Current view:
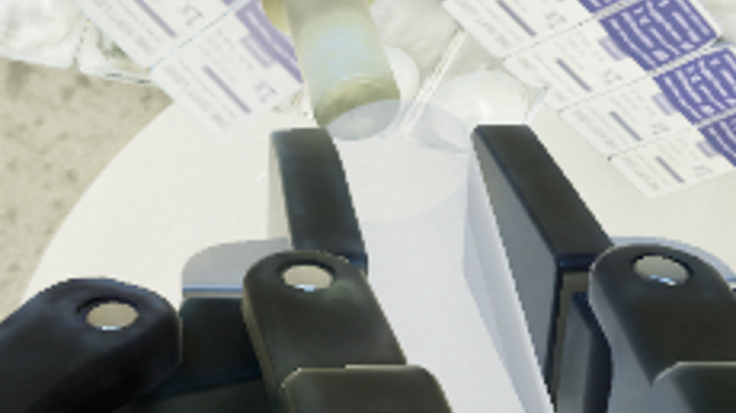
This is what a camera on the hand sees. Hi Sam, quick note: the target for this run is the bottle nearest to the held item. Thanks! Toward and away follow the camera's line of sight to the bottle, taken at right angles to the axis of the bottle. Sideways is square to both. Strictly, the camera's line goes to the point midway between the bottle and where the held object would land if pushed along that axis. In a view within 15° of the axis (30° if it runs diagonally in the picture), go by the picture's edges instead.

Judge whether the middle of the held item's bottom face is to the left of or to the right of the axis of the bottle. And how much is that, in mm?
Right, 1.7 mm
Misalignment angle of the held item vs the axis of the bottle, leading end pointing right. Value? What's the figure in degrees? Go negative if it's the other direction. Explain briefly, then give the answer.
Leading end at (388, 162)
30 mm back along its center line: (433, 345)
If it were straight, that would be at (447, 343)
The difference has a component of 14.2 px left
At about 9.22 px/mm, that's 14.2 / 9.22 = 1.5 mm
Its tail end leans asin(1.5 / 30) = 3° that way, so its leading end points right
=> +3
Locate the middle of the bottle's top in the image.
(359, 111)
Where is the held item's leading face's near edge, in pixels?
(369, 101)
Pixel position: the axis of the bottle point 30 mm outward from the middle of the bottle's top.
(409, 272)
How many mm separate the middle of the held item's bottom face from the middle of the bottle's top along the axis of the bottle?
12.9 mm
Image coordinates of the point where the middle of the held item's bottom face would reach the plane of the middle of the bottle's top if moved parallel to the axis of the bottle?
(368, 98)
